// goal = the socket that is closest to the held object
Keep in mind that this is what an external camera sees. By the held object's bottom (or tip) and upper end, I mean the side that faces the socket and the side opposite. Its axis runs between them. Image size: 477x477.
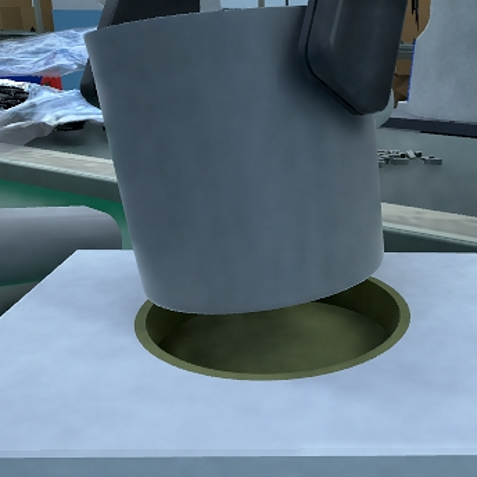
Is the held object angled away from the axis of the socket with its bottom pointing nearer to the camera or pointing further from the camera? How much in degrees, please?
Nearer, 5°

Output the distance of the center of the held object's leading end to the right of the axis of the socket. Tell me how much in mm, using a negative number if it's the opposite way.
-1.9

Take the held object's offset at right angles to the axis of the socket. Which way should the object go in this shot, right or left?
It should go right.

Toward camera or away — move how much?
3.9 mm toward the camera.

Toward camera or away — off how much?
3.9 mm away from the camera.

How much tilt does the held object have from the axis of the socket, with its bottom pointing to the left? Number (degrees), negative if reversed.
-7

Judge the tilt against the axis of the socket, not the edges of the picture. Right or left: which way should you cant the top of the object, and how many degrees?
Right, 7 degrees
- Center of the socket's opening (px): (276, 308)
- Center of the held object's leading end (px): (266, 270)
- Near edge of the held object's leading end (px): (265, 312)
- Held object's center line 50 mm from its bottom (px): (233, 45)
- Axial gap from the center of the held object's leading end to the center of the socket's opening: 8.1 mm
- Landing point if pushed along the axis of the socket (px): (267, 302)
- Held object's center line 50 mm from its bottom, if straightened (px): (260, 43)
